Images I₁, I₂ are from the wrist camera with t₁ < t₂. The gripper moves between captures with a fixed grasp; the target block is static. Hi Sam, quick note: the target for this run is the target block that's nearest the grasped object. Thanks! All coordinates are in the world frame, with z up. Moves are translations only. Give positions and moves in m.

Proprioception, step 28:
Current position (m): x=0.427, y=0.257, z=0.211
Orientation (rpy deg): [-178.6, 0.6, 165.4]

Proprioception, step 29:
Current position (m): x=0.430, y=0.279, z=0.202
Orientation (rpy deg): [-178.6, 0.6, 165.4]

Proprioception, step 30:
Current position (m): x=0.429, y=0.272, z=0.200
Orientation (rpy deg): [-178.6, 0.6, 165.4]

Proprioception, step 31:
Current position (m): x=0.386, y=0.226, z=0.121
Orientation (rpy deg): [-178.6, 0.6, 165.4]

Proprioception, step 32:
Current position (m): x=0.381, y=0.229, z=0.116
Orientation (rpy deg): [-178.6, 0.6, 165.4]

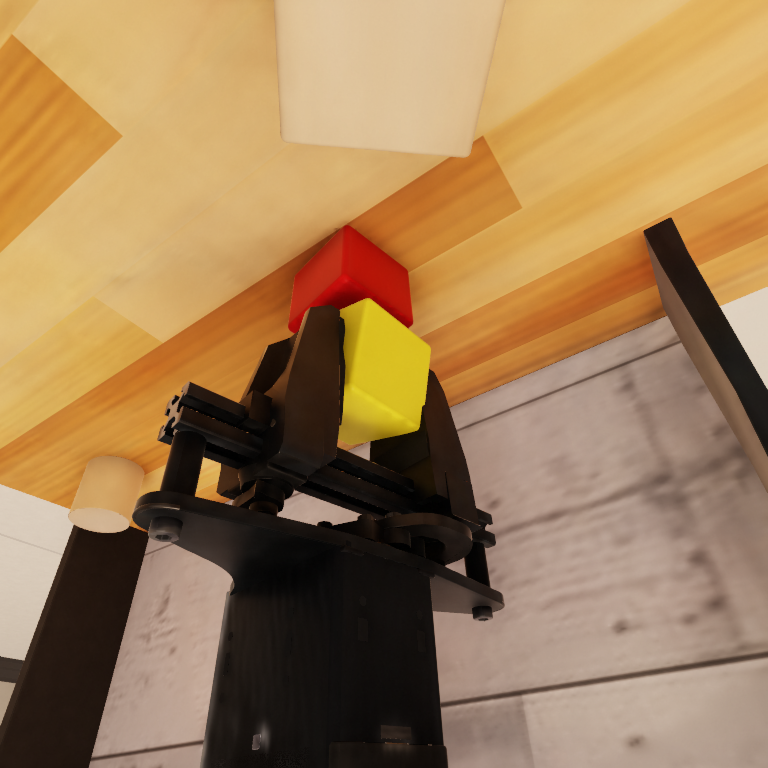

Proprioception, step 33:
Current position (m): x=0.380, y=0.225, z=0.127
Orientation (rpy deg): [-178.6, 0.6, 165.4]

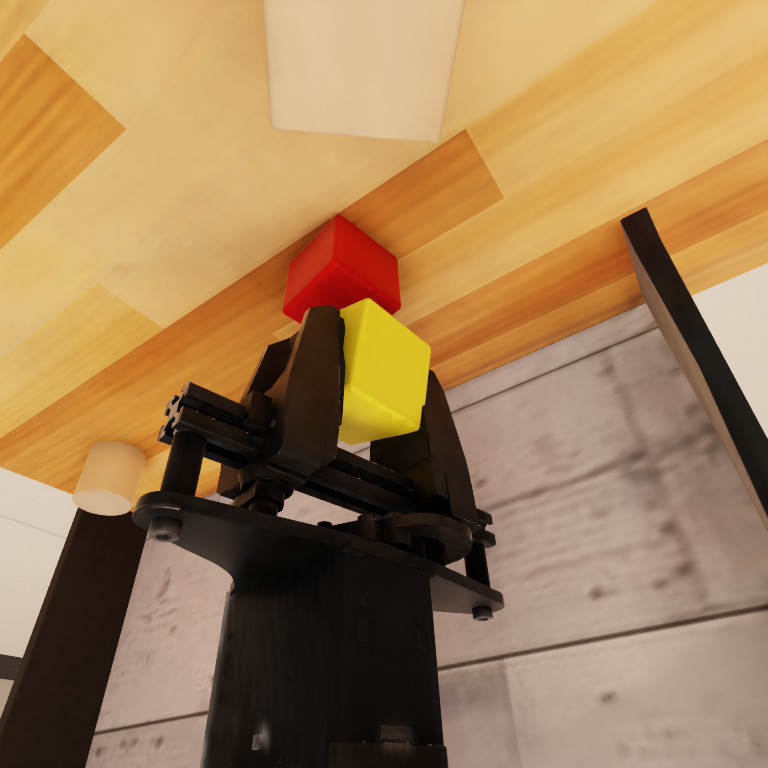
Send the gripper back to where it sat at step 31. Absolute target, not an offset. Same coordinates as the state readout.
x=0.386, y=0.226, z=0.121
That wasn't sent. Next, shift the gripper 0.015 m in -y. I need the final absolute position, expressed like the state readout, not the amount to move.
x=0.380, y=0.210, z=0.127
